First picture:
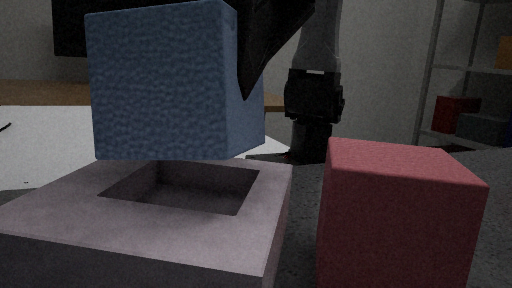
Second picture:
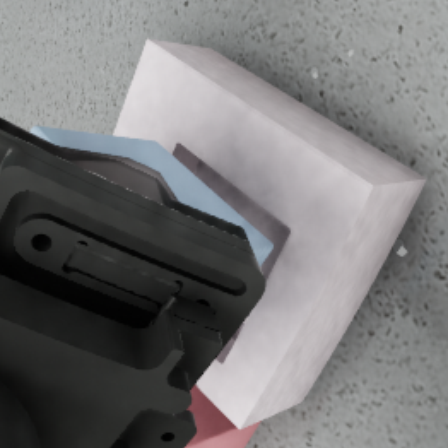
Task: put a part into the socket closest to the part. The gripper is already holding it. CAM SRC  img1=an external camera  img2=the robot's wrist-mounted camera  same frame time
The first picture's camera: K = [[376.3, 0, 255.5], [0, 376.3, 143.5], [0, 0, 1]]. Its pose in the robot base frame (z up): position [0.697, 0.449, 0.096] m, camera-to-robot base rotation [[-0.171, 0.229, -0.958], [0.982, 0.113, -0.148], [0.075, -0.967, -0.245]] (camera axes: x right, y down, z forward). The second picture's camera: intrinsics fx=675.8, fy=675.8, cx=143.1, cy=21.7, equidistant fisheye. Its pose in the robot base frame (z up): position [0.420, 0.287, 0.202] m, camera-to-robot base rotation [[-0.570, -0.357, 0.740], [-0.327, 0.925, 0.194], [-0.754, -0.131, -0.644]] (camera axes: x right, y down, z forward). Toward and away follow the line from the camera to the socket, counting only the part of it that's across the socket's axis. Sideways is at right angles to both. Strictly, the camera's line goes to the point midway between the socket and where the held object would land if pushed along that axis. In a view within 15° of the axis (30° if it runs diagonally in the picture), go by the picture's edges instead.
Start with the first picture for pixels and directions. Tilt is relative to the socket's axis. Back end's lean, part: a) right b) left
b
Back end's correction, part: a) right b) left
a
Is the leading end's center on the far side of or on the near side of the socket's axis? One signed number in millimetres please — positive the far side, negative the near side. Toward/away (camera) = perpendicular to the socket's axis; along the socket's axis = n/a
0.0
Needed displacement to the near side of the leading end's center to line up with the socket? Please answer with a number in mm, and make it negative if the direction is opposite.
0.0
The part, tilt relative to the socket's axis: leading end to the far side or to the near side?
Near side
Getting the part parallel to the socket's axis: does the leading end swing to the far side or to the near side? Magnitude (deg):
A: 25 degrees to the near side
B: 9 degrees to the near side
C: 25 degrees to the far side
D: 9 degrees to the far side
D
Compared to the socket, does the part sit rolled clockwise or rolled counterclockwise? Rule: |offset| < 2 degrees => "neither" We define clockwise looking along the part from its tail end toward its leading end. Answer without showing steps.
Clockwise
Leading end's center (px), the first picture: (190, 151)
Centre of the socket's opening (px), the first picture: (189, 181)
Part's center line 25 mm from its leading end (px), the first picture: (187, 94)
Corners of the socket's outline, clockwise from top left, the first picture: (95, 195), (157, 157), (260, 170), (235, 216)
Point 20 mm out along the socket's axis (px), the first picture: (190, 138)
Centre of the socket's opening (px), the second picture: (199, 252)
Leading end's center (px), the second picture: (169, 256)
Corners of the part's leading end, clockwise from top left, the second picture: (156, 139), (276, 245), (182, 374), (81, 263)
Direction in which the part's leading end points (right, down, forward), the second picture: [0.63, 0.21, 0.75]
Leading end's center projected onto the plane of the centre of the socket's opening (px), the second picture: (199, 252)
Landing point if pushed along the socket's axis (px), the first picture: (189, 181)
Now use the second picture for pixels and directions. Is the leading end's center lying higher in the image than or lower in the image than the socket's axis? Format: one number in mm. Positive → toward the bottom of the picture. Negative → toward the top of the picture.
0.0
